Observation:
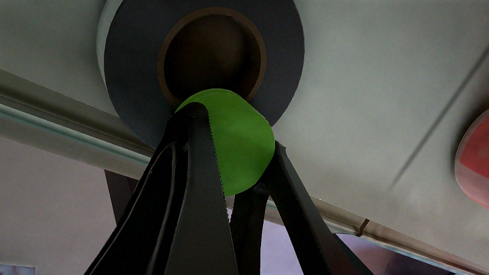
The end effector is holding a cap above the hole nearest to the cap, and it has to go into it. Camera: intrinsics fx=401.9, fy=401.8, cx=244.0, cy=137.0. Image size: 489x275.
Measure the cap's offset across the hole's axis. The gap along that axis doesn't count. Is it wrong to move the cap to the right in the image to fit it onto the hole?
No

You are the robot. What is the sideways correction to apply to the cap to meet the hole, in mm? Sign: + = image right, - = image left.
+2.6 mm

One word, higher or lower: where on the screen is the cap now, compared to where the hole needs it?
lower

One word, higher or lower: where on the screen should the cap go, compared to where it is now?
higher

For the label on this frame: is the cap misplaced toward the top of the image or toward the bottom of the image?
Bottom
